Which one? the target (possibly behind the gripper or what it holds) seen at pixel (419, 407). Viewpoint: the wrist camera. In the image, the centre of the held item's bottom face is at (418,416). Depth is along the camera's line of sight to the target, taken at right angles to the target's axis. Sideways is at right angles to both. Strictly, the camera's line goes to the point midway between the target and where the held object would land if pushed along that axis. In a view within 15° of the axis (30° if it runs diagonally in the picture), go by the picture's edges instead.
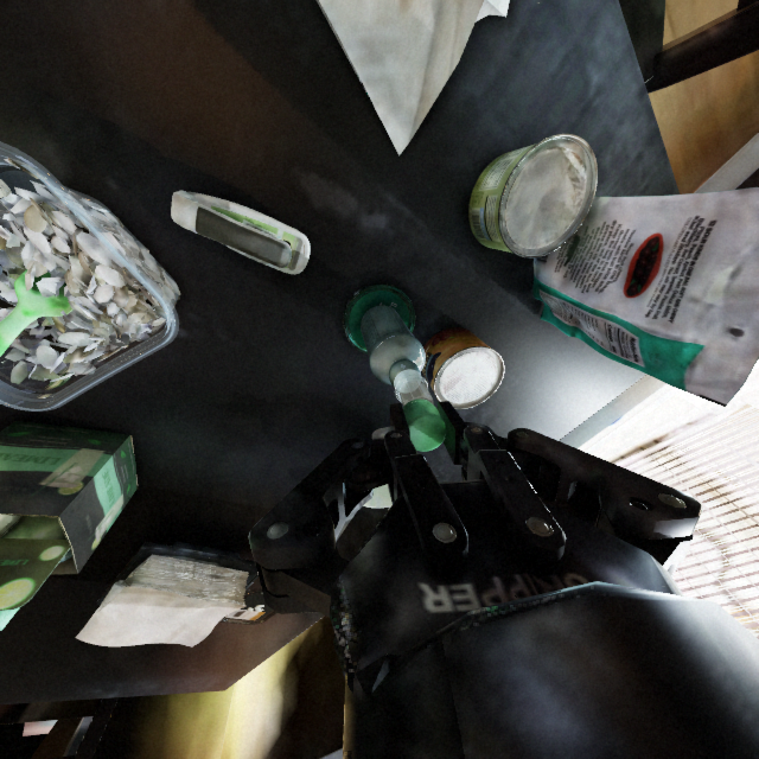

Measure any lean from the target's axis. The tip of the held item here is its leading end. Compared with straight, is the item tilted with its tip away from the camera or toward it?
It's tilted with its tip away from the camera.
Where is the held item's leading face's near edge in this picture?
(410,400)
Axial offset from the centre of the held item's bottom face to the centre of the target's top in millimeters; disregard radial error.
7.8 mm
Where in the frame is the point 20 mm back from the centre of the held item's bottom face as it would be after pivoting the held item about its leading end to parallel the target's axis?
(428,438)
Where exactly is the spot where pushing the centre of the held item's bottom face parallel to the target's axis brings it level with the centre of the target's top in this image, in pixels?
(414,409)
